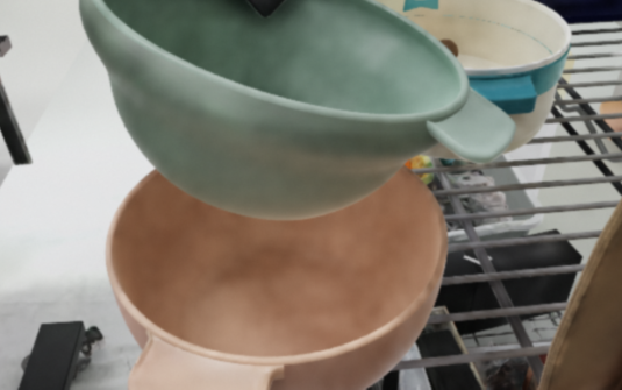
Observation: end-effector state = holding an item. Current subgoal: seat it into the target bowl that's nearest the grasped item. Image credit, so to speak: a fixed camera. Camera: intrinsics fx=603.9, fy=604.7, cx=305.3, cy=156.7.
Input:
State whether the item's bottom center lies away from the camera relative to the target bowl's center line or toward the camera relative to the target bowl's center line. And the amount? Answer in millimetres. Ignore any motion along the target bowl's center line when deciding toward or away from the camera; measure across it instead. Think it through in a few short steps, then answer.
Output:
Bottom at (251, 151), target bowl at (278, 220)
Gap along the axis ≈ 20.1 mm
Pushed straight in, it lands at (254, 195)
Its miss has a component of 26.6 px away from the camera
Scale that way ≈ 1.77 px/mm
Offset = 26.6 / 1.77 = 15.0 mm
=> away, 15.0 mm
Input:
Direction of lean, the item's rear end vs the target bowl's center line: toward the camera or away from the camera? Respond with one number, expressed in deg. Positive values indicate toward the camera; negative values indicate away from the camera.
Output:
-2
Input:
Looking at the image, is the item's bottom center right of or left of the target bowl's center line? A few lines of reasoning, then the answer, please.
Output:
Bottom at (251, 151), target bowl at (278, 220)
Gap along the axis ≈ 20.1 mm
Pushed straight in, it lands at (254, 195)
Its miss has a component of 22.6 px left
Scale that way ≈ 2.74 px/mm
Offset = 22.6 / 2.74 = 8.2 mm
=> left
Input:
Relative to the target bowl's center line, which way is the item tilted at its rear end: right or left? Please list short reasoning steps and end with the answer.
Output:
Bottom at (251, 151)
50 mm back along its center line: (289, 20)
If it were straight, that would be at (241, 17)
The difference has a component of 48.1 px right
At about 3.22 px/mm, that's 48.1 / 3.22 = 14.9 mm
Its rear end leans asin(14.9 / 50) = 17° that way, so its bottom points left
=> right
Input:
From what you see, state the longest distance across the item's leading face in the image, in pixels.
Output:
224 px
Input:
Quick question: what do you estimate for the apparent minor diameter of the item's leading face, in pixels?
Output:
116 px
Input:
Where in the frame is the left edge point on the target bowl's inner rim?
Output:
(113, 231)
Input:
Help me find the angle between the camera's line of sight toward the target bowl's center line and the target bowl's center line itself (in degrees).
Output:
49°
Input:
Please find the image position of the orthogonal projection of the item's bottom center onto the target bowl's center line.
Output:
(276, 175)
